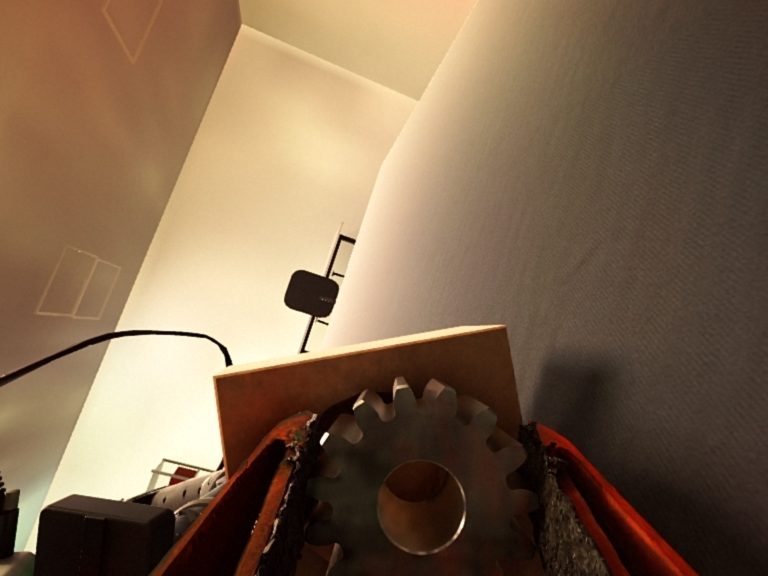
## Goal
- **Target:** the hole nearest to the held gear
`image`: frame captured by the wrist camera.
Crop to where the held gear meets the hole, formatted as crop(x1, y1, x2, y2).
crop(250, 136, 690, 576)
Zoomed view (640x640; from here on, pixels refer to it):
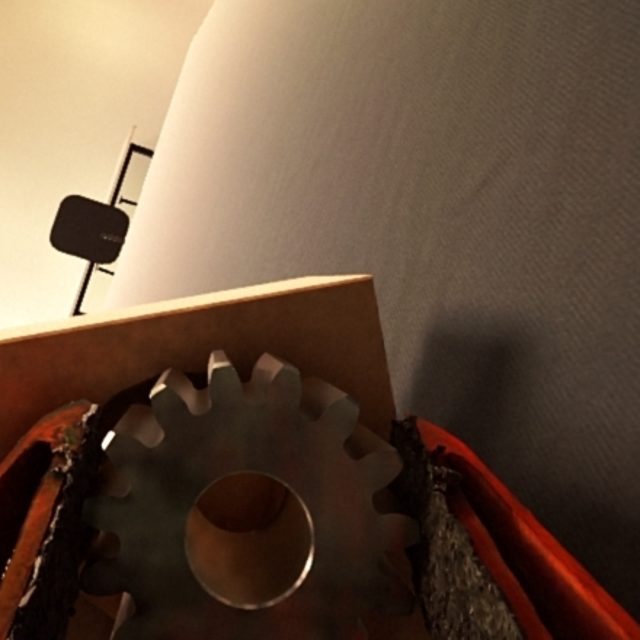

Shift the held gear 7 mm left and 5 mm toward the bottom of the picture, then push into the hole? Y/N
No. Tilt the held gear's rear end 14° right and 2° toward the bottom of the picture, pivoting on its leading end. Then make that move, and guide it straight in.
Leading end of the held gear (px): (238, 482)
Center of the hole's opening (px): (183, 499)
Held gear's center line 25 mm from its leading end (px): (249, 538)
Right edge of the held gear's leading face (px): (369, 481)
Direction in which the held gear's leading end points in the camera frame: [0.02, 0.14, 0.99]
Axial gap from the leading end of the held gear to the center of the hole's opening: 8 mm
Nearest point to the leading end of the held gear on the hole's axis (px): (194, 516)
